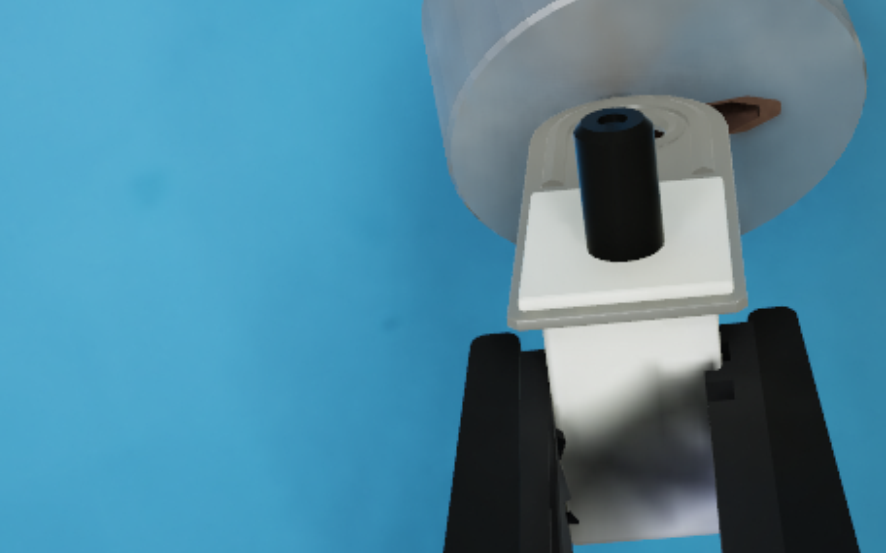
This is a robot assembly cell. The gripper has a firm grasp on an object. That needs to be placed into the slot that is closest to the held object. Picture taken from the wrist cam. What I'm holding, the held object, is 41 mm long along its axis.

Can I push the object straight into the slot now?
No. Tilt the object's rear end 6 deg right and 27 deg to the far side, pivoting on its leading end. Move the object 2 mm right and 6 mm to the far side. Then slide it straight in.
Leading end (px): (629, 100)
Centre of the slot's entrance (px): (661, 129)
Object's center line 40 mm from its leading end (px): (626, 311)
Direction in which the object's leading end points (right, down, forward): [-0.02, -0.41, 0.91]
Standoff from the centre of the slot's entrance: 1 mm
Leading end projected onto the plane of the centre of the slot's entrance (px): (628, 95)
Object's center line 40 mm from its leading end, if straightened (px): (735, 474)
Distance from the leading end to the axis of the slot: 6 mm
